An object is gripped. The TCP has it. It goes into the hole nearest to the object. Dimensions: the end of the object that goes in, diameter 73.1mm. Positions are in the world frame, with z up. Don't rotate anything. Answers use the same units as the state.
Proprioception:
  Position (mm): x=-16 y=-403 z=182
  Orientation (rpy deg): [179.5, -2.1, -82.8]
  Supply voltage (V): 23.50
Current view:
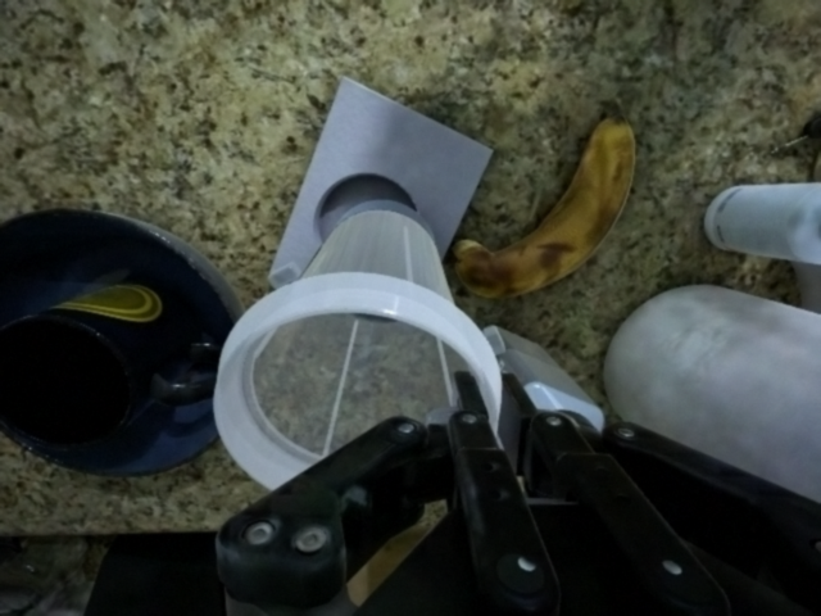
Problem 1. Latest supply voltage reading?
23.50 V
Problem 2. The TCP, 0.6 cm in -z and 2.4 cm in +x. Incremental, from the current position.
x=24 y=0 z=-6
